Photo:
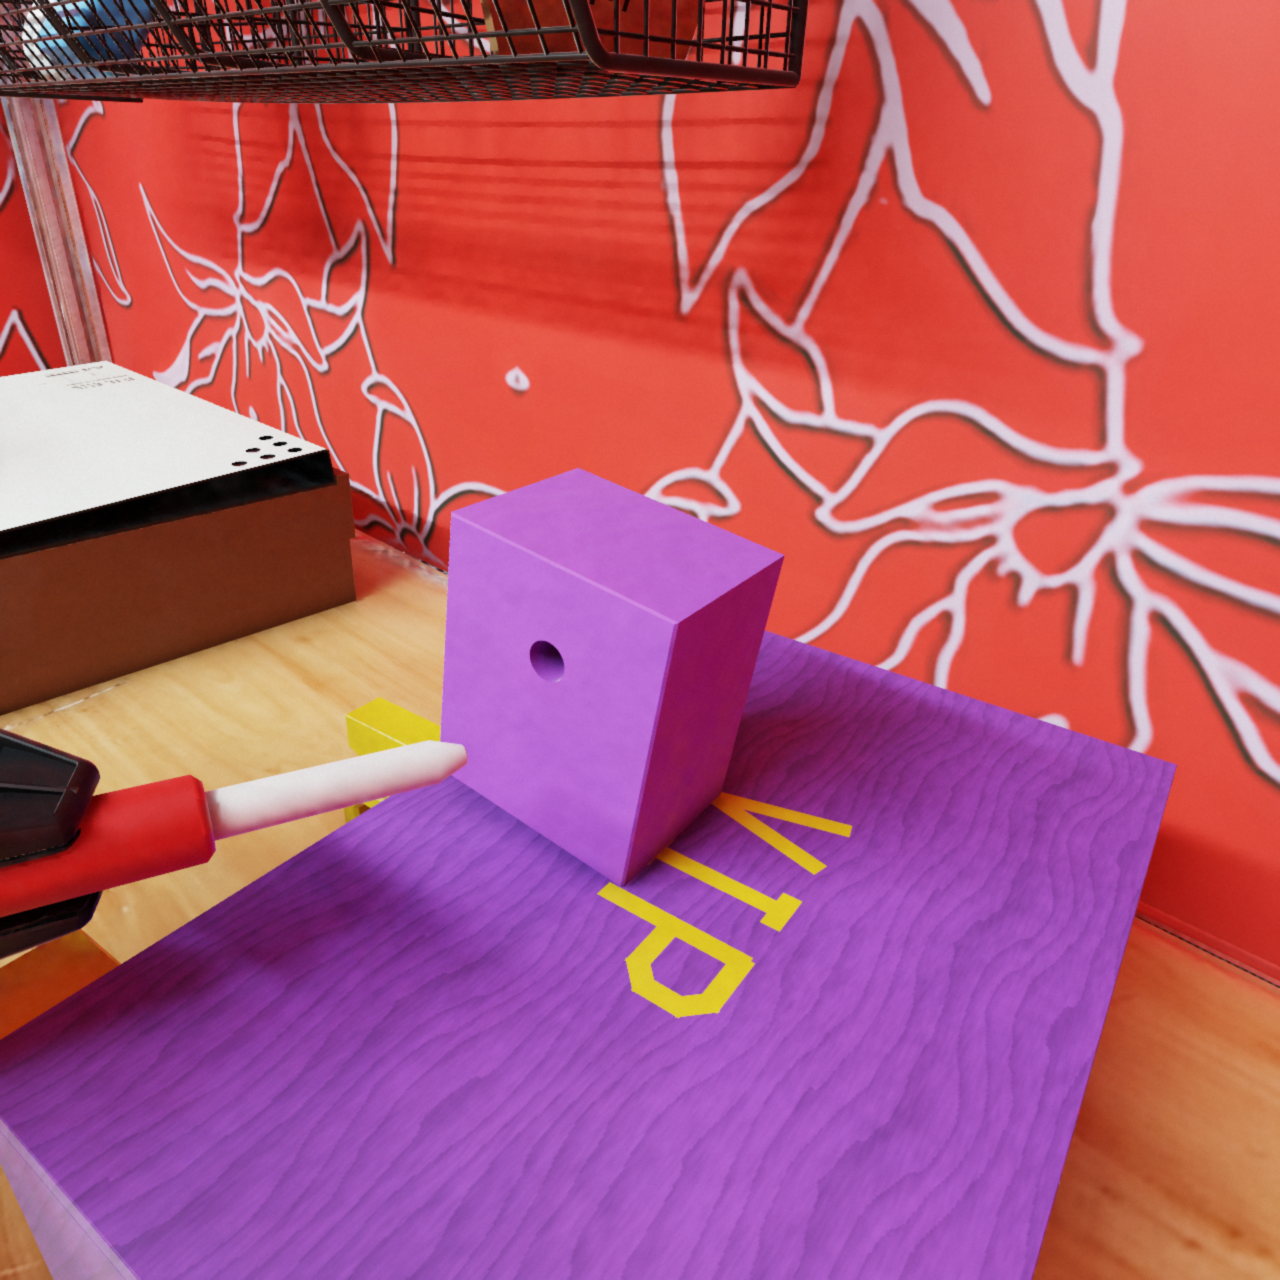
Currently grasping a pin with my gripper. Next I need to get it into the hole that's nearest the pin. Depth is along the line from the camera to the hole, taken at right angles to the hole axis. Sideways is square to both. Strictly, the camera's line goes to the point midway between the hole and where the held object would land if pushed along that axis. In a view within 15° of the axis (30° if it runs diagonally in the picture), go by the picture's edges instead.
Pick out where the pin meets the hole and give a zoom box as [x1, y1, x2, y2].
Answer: [220, 560, 690, 1030]
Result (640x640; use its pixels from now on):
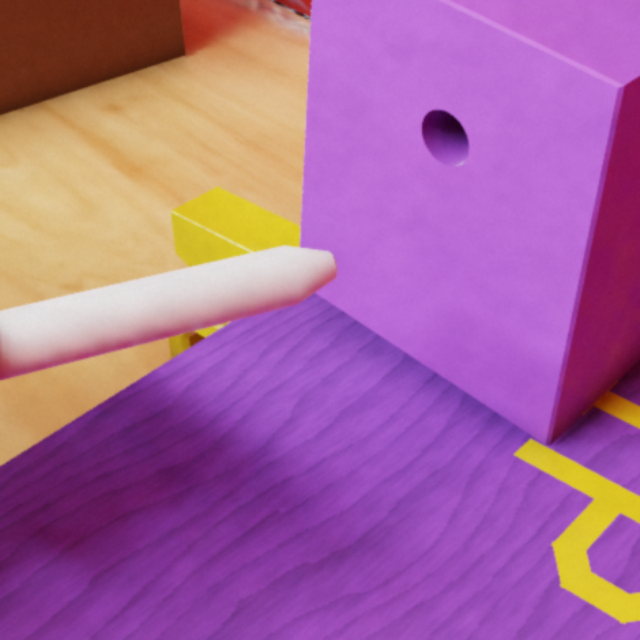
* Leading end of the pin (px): [333, 264]
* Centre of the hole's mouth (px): [445, 138]
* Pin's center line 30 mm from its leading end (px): [100, 321]
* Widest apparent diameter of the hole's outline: 62 px
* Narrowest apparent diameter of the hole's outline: 41 px
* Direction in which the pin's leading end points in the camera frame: [0.86, -0.17, 0.49]
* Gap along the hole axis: 30.6 mm
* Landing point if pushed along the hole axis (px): [476, 174]

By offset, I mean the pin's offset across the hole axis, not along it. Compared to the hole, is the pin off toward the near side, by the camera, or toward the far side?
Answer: Toward the near side, 1.8 mm.

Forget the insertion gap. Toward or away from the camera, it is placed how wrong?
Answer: Too much toward the camera

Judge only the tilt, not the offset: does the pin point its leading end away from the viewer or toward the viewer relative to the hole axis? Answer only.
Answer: Toward

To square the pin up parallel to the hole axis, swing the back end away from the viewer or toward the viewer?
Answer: Toward

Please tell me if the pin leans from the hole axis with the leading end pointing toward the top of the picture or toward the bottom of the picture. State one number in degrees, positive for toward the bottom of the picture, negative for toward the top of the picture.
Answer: 18
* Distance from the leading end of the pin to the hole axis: 7.4 mm
